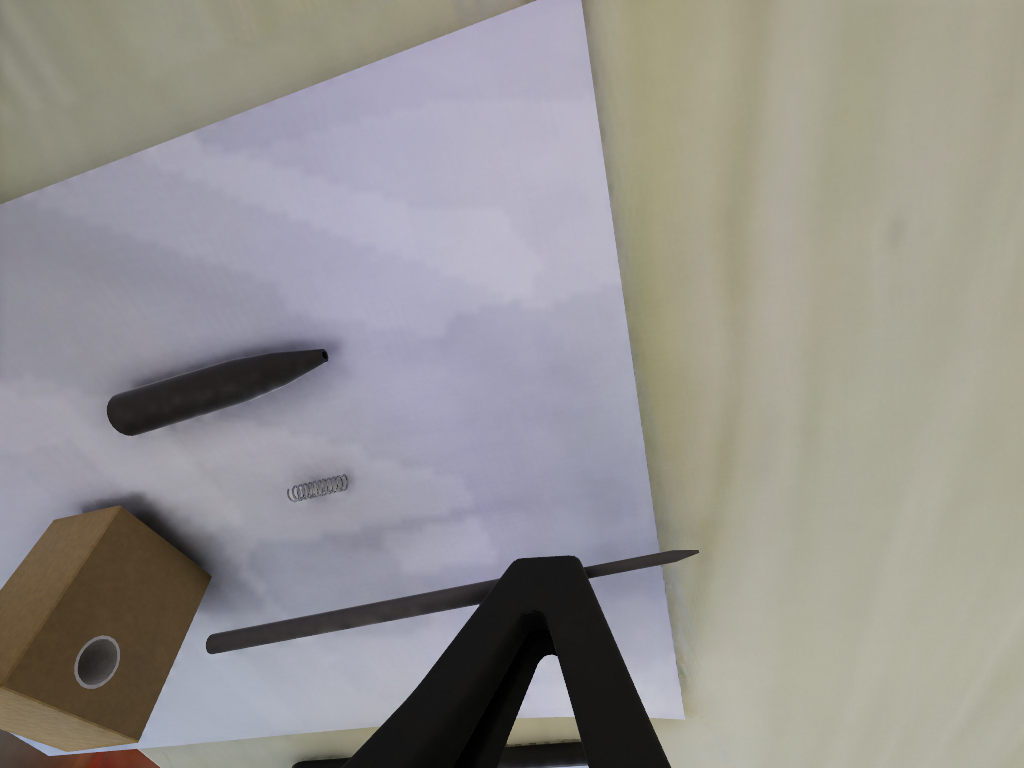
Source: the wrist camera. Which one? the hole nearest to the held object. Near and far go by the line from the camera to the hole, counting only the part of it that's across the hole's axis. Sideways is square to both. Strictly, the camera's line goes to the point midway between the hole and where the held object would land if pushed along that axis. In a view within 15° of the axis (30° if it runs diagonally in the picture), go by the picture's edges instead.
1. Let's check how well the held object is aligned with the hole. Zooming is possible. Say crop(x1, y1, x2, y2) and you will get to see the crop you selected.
crop(0, 398, 370, 768)
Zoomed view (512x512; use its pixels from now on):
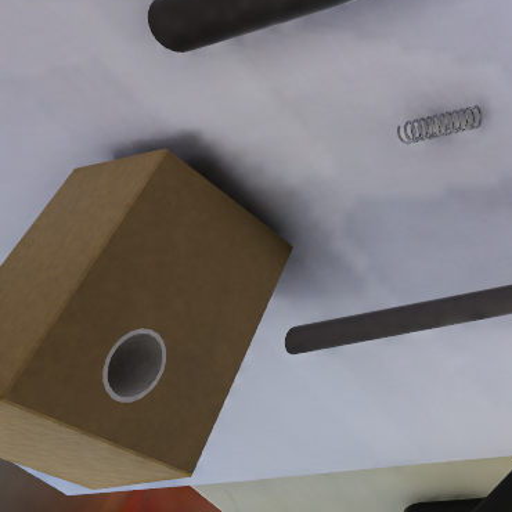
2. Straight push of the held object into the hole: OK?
Yes. It's lined up and straight, so push it straight in.
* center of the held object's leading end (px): (294, 340)
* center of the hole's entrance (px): (135, 364)
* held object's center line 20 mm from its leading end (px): (401, 320)
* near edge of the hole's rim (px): (107, 369)
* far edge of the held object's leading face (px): (304, 338)
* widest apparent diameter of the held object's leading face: 29 px
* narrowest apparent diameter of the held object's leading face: 19 px
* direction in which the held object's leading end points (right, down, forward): [-0.96, 0.24, 0.14]
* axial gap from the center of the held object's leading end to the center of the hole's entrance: 30 mm
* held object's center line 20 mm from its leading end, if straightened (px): (400, 322)
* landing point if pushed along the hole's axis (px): (144, 364)
